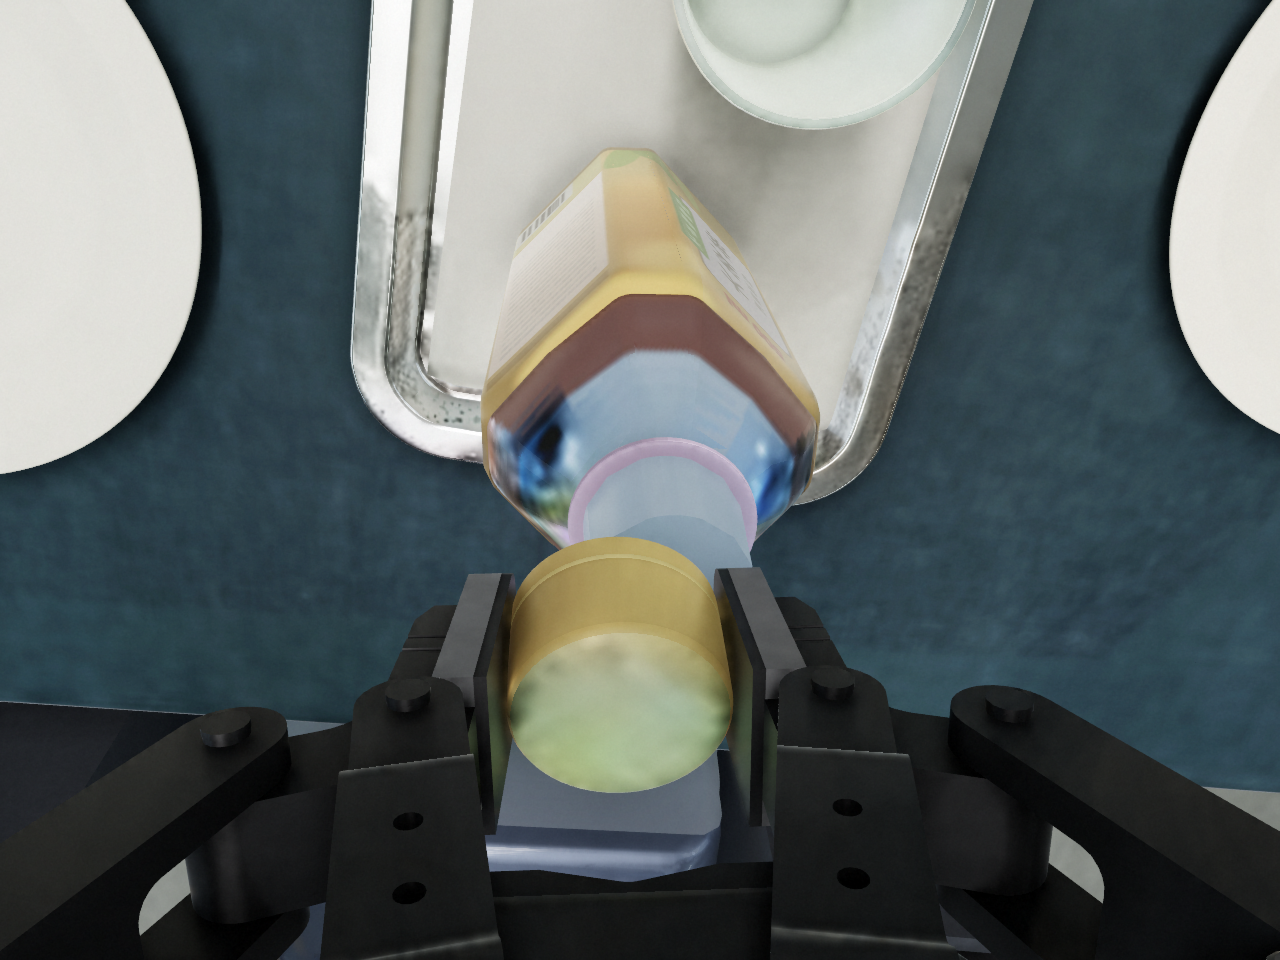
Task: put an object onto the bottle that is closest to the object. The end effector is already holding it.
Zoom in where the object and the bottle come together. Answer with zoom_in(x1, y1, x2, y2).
zoom_in(410, 300, 960, 850)
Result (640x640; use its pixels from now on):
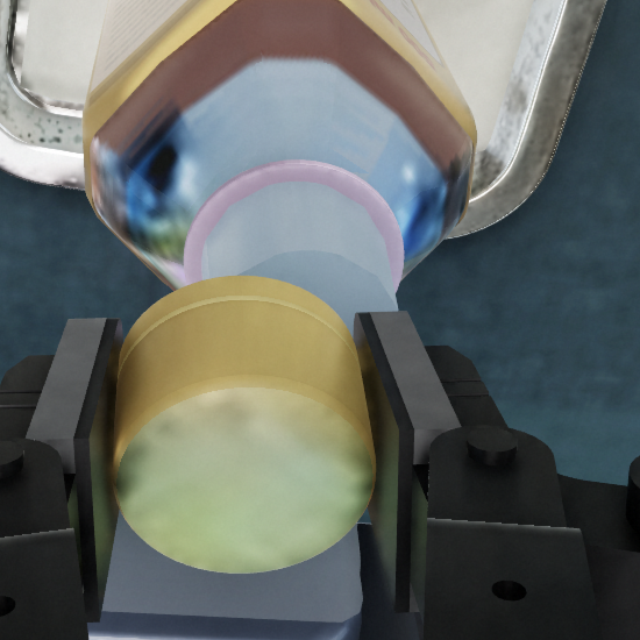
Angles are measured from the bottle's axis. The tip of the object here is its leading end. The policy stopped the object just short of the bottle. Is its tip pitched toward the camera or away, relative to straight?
Its tip is pitched toward the camera.
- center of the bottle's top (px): [304, 335]
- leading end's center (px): [238, 372]
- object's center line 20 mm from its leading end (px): [243, 481]
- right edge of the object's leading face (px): [358, 363]
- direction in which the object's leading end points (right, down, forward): [-0.05, -0.53, 0.85]
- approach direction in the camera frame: [-0.04, -0.46, 0.89]
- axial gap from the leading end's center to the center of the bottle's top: 0.0077 m
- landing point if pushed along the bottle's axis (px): [237, 340]
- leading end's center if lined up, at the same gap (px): [307, 366]
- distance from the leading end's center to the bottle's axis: 0.0093 m
